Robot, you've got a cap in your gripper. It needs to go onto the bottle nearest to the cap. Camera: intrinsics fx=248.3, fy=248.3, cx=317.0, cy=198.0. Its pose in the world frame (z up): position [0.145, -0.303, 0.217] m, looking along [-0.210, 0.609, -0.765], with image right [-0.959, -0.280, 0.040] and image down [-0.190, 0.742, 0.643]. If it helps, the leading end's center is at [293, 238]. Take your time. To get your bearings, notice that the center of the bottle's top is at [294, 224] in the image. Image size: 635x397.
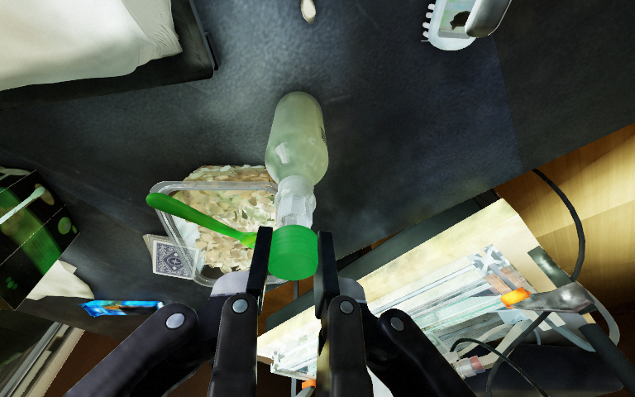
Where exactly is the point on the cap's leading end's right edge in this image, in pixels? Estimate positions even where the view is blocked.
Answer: [317, 239]

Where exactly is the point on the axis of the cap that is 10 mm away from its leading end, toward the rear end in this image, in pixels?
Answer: [293, 254]

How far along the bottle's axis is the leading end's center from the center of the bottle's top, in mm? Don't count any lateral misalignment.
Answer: 9 mm

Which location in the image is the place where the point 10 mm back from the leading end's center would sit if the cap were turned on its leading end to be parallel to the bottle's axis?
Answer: [293, 253]

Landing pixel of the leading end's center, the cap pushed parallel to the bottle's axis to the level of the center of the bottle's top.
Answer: [294, 226]

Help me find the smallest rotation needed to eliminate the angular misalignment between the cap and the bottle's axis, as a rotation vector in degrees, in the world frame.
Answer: [2, 1, 0]

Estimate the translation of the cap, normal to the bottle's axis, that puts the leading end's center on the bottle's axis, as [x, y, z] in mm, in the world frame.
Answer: [0.3, -1.6, 0.0]

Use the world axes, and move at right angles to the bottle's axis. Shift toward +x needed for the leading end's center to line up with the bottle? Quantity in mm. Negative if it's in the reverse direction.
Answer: 0

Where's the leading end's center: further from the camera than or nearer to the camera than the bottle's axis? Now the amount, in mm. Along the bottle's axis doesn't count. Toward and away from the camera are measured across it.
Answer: 2 mm further

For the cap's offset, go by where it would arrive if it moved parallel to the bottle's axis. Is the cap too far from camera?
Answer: Yes

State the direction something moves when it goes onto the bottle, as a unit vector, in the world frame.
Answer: [0.00, 0.00, -1.00]

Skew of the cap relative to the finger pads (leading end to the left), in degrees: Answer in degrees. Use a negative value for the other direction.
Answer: +1

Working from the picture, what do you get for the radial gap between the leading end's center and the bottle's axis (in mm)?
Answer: 2
